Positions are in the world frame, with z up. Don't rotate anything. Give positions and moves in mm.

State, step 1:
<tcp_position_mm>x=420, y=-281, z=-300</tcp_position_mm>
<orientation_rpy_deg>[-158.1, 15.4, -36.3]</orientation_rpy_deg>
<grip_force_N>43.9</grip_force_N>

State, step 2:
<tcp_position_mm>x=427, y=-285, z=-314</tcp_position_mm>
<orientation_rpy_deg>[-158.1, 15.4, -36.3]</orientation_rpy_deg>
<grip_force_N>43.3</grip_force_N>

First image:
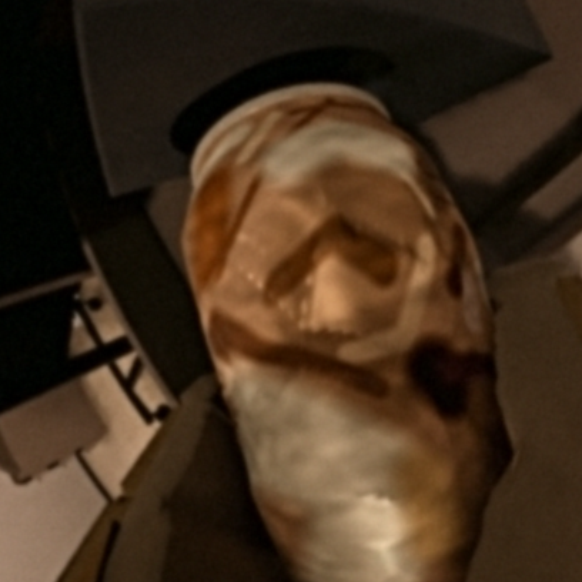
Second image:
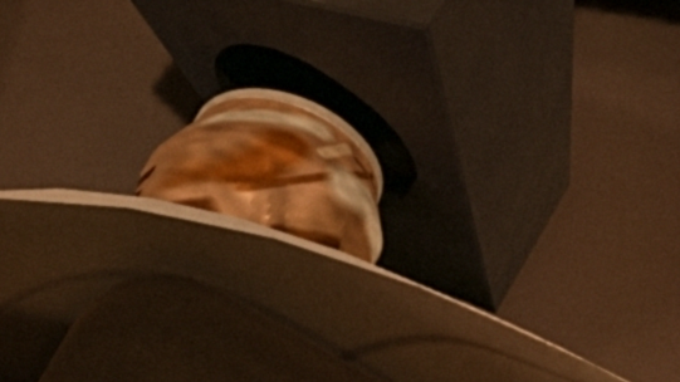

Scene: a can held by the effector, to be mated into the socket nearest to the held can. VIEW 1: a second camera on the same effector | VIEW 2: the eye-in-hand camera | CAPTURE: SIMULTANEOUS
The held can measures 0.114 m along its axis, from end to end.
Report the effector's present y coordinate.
-285 mm

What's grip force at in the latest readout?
43.3 N

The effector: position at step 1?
x=420, y=-281, z=-300
